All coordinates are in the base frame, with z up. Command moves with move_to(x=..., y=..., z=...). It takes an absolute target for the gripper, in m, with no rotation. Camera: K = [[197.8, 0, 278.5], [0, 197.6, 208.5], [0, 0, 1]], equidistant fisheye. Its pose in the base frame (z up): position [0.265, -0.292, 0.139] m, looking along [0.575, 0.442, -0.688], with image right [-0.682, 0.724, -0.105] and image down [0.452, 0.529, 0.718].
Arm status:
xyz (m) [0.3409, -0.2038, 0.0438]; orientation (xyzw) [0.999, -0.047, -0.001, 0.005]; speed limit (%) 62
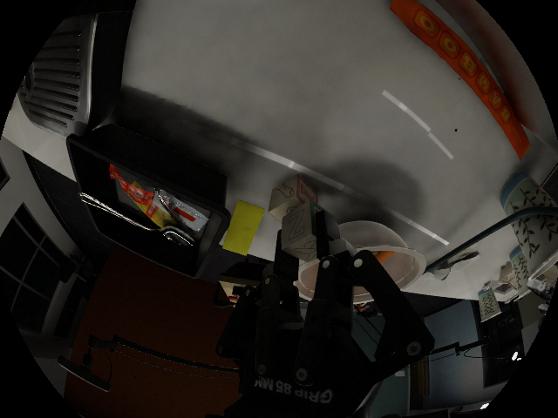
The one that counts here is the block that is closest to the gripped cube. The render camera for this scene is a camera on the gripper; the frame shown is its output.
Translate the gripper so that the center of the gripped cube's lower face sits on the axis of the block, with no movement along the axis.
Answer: move_to(x=0.3521, y=-0.2102, z=0.0438)
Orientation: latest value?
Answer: [0.999, -0.047, -0.001, 0.005]
